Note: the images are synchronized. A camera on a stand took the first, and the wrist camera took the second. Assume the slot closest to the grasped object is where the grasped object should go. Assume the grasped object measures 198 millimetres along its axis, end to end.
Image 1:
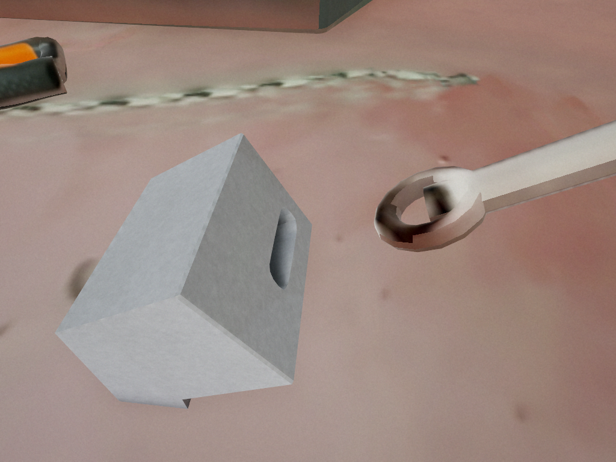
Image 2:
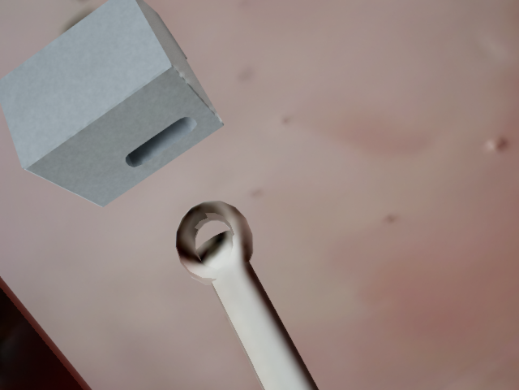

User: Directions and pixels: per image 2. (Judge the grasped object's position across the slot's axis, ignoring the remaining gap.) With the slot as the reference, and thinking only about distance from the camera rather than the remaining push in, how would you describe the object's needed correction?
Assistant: Closer to the camera
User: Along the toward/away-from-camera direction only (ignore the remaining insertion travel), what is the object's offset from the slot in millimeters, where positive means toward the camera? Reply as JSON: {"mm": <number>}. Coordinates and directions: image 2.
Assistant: {"mm": -2.8}
